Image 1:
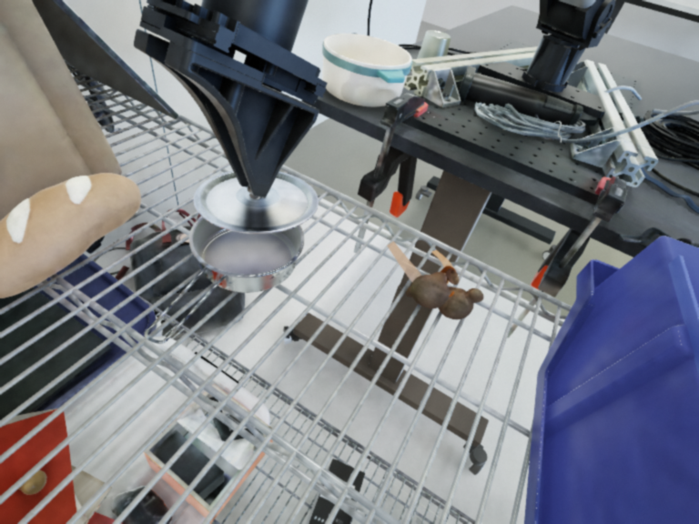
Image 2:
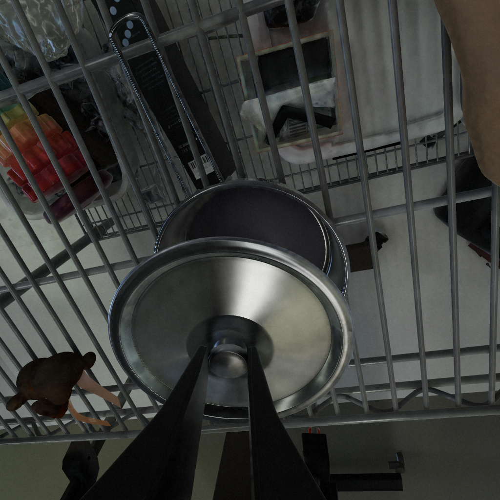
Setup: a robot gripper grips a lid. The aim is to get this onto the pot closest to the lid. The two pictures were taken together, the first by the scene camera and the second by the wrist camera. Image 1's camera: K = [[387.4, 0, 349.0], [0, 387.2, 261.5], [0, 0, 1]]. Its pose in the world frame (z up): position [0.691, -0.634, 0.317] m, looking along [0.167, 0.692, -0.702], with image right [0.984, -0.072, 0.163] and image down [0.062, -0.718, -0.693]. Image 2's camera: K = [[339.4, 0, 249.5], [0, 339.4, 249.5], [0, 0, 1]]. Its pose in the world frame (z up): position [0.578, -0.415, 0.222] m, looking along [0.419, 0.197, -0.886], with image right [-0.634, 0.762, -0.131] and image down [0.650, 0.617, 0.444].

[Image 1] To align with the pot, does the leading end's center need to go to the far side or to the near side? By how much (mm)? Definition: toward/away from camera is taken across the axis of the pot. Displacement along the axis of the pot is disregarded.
2.8 mm to the near side

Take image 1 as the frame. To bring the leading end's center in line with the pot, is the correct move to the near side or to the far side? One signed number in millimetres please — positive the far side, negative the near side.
-2.8

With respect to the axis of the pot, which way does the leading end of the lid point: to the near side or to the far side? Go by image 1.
near side

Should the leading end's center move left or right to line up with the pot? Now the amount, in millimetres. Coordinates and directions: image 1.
8.3 mm left

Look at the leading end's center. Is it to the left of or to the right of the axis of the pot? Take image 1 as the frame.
right

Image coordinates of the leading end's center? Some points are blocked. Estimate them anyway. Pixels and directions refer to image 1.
(258, 200)

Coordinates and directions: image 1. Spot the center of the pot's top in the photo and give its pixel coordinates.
(248, 234)

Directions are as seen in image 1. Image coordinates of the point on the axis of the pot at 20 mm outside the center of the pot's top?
(248, 217)

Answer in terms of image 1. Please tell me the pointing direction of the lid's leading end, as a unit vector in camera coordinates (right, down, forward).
[-0.13, 0.76, 0.64]

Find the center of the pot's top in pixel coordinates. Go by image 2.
(248, 278)

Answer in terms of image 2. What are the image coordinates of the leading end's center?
(231, 340)

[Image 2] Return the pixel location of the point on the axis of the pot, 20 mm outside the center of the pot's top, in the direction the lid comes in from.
(242, 302)

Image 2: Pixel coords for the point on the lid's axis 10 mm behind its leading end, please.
(228, 359)

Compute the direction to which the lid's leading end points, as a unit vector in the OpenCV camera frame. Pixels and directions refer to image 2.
[0.04, -0.48, 0.87]

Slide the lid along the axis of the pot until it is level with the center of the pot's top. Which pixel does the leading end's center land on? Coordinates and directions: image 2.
(243, 292)

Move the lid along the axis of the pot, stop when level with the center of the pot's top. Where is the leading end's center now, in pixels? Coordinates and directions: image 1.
(258, 232)
